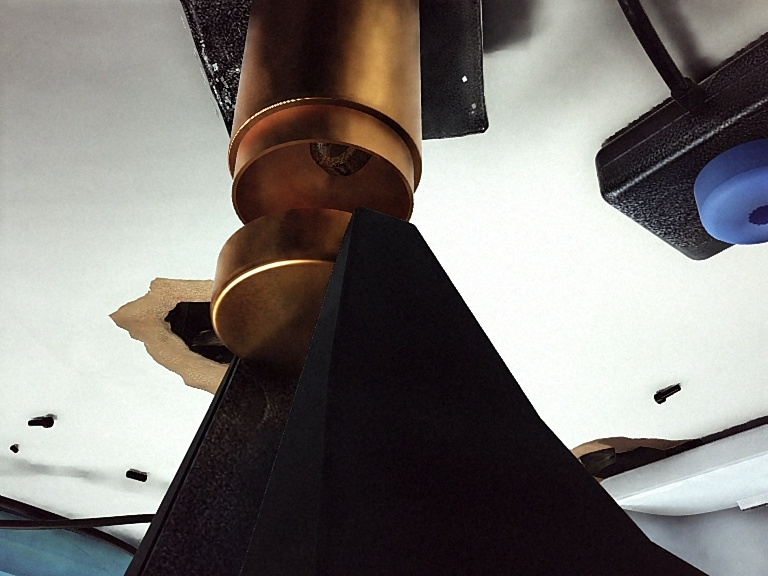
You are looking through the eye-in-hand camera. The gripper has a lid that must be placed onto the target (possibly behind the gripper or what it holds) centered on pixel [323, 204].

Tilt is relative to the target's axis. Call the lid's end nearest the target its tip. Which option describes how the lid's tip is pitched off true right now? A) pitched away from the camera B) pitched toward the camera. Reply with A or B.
A
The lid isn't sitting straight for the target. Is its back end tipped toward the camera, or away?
Toward
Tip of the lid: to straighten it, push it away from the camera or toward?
Toward
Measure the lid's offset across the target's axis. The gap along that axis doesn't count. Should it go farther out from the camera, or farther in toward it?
Farther in toward the camera, 6.6 mm.
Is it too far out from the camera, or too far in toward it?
Too far out from the camera, 6.6 mm.
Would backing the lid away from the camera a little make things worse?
Yes
